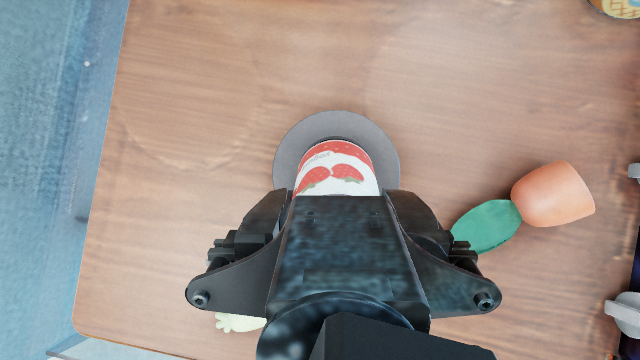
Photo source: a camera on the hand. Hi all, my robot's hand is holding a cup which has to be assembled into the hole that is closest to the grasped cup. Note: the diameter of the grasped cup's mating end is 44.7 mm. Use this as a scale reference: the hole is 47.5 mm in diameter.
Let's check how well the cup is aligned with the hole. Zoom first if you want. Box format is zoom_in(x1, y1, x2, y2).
zoom_in(260, 80, 420, 240)
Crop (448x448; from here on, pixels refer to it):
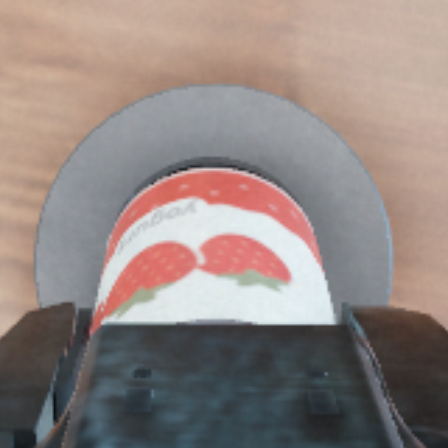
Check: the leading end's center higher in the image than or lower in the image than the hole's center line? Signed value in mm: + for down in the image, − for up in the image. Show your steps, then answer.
Leading end at (212, 263), hole at (211, 263)
Gap along the axis ≈ 11.0 mm
Pushed straight in, it lands at (212, 263)
Its miss has a component of 0.4 px down in the image
Scale that way ≈ 4.46 px/mm
Offset = 0.4 / 4.46 = 0.1 mm
Answer: 0.1
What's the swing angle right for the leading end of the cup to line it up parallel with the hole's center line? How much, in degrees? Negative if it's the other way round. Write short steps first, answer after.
Leading end at (212, 263)
20 mm back along its center line: (212, 312)
If it were straight, that would be at (210, 262)
The difference has a component of 2.1 px right
At about 5.21 px/mm, that's 2.1 / 5.21 = 0.4 mm
Its tail end leans asin(0.4 / 20) = 1° that way, so its leading end points left
Answer: 1
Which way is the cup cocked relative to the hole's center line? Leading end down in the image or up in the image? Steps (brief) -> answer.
Leading end at (212, 263)
20 mm back along its center line: (212, 312)
If it were straight, that would be at (210, 262)
The difference has a component of 49.9 px down in the image
At about 5.2 px/mm, that's 49.9 / 5.2 = 9.6 mm
Its tail end leans asin(9.6 / 20) = 29° that way, so its leading end points up in the image
Answer: up
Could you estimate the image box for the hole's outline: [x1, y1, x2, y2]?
[105, 156, 318, 369]
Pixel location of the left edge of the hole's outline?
(105, 263)
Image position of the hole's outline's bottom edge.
(211, 369)
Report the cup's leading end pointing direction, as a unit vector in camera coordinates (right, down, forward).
[0.03, -0.49, 0.87]
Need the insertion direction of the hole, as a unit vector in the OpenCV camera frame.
[0.06, -0.01, 1.00]
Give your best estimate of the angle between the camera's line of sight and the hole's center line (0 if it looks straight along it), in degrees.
1
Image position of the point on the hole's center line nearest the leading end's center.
(210, 262)
